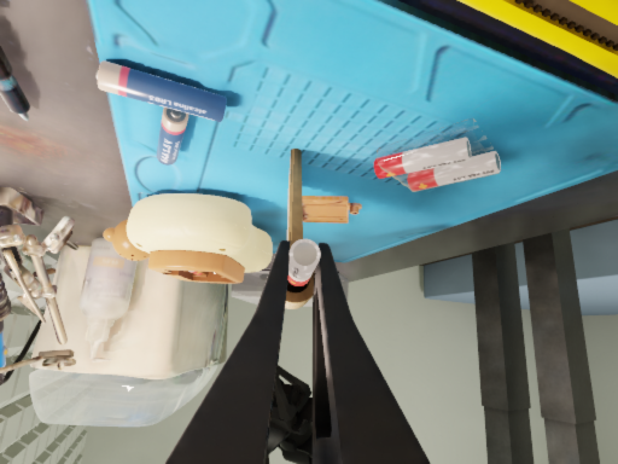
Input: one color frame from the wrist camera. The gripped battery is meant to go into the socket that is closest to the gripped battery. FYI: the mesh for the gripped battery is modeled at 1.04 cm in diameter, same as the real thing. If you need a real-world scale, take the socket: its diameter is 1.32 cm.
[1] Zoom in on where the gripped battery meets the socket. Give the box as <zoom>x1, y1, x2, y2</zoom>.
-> <zoom>220, 210, 350, 340</zoom>
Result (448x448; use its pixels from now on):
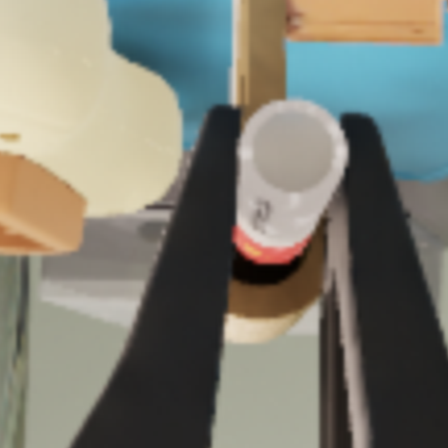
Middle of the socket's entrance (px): (260, 234)
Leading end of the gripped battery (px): (270, 225)
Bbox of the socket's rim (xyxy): [209, 183, 311, 286]
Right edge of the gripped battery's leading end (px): (310, 225)
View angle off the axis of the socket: 9 degrees
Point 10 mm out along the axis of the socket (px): (264, 221)
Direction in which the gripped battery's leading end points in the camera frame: [-0.08, 0.27, 0.96]
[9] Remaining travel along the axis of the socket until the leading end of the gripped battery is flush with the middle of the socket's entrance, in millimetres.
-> Unclear from nearly end-on: about 0 to 12 mm. A side view would help.
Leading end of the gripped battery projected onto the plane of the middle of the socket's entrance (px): (270, 225)
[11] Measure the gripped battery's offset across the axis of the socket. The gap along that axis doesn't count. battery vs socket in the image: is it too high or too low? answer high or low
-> high
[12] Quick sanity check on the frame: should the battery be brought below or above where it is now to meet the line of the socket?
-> Below
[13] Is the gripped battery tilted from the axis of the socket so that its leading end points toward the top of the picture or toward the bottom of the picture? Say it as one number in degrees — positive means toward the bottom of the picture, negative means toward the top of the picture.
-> 0
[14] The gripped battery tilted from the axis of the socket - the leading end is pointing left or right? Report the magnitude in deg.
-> 0 degrees
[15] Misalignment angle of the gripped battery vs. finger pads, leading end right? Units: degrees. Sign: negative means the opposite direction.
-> 0
